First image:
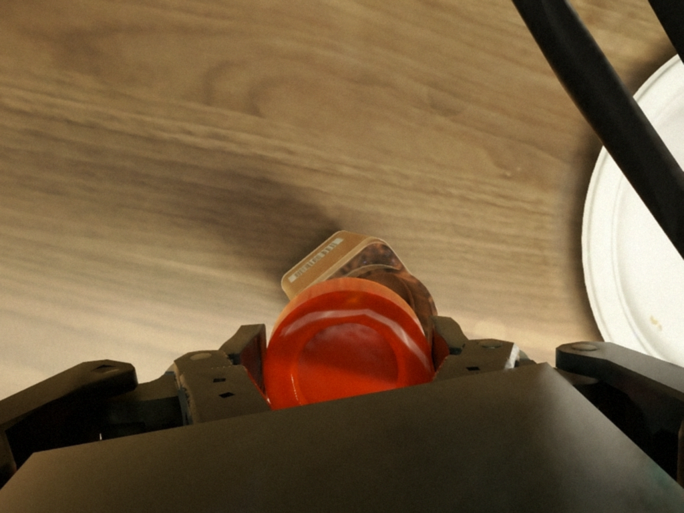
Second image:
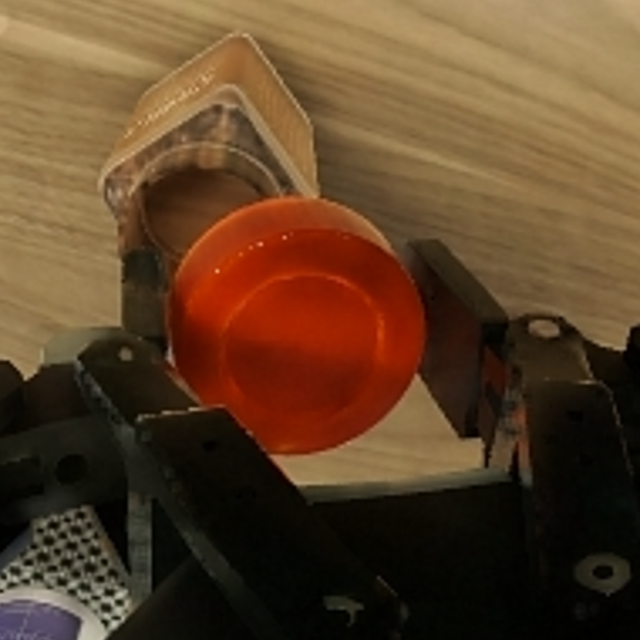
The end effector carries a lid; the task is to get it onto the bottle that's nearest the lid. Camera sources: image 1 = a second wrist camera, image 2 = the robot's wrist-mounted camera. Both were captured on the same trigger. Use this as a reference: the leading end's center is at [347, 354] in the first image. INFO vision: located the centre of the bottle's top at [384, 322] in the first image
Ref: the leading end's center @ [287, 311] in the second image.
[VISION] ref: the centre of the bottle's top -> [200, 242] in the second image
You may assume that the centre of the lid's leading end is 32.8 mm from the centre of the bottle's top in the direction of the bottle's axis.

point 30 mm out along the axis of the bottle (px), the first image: [409, 342]
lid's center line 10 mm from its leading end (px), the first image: [347, 366]
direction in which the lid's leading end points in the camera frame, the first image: [0.00, -0.15, 0.99]
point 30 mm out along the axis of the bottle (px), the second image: [187, 306]
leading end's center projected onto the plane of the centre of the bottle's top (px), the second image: [286, 240]
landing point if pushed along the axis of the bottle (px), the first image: [329, 331]
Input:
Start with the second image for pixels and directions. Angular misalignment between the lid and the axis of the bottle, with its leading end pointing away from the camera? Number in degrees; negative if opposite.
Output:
4
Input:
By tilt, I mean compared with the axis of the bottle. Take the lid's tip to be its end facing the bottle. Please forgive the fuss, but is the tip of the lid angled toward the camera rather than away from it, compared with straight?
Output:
No
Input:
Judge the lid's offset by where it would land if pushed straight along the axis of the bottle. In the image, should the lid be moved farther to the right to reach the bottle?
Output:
No
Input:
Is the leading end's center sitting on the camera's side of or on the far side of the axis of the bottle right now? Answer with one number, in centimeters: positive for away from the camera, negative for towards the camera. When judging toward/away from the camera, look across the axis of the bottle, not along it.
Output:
-0.25
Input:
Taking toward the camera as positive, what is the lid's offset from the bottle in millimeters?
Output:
2.5 mm
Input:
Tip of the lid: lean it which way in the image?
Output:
Right
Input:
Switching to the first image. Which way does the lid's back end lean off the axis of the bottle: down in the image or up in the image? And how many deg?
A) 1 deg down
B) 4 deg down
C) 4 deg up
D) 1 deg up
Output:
B
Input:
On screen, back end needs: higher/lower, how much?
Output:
Higher, 4°
